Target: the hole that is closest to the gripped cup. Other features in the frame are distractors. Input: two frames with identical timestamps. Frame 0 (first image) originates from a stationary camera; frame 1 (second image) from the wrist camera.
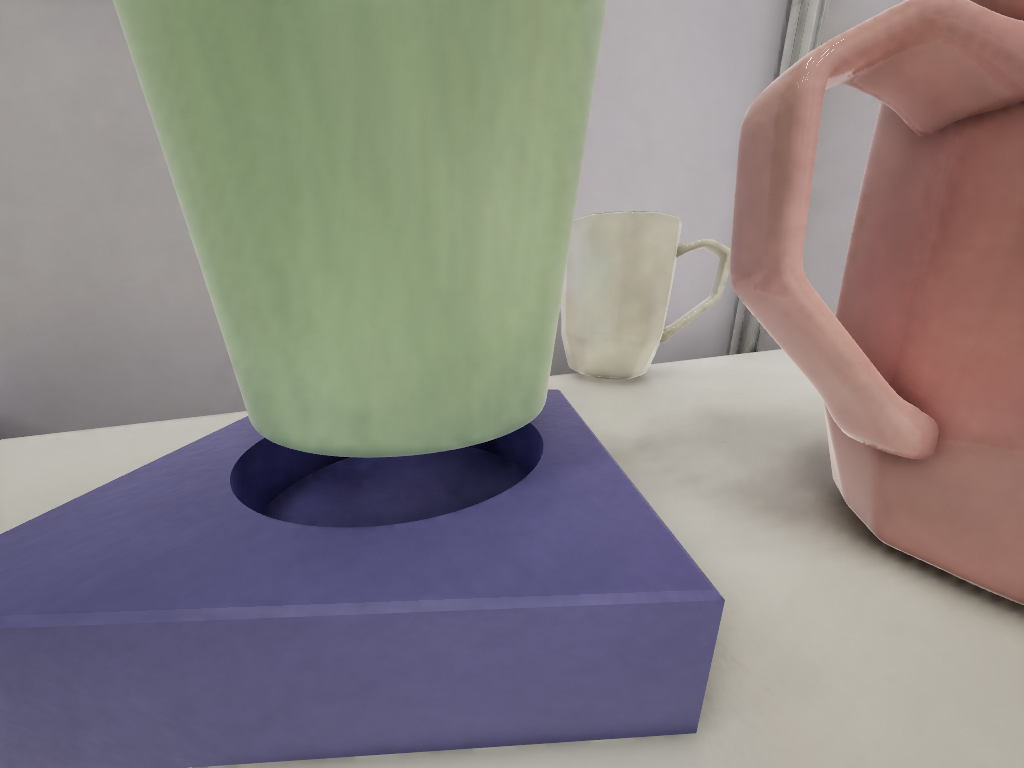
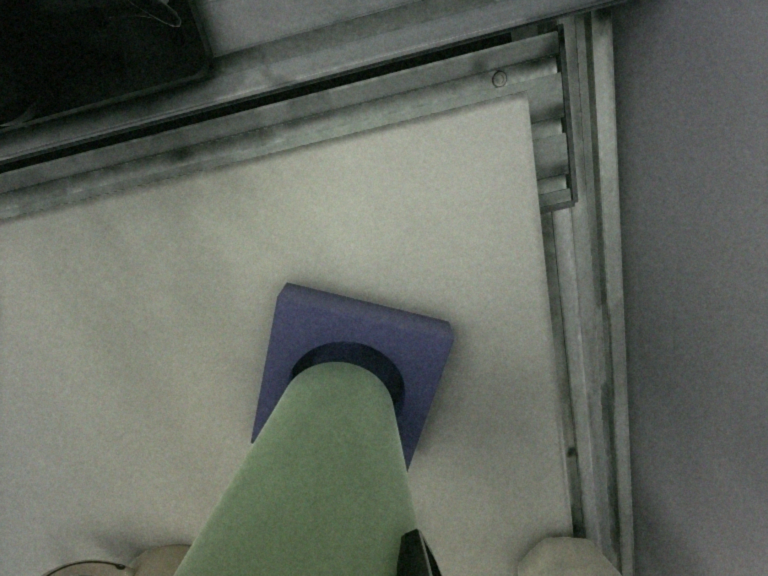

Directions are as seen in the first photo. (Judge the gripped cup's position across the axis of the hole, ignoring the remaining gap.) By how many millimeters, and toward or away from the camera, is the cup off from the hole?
3.4 mm toward the camera.
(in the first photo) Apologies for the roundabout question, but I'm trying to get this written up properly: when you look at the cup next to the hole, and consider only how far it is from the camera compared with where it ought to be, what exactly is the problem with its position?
It's too close to the camera
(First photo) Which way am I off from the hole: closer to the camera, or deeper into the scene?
Closer to the camera.
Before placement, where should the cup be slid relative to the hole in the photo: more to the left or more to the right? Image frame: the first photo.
It should be slid more to the left.
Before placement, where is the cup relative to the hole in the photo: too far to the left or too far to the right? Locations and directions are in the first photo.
It's too far to the right.
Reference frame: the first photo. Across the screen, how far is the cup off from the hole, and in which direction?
2.3 mm to the right
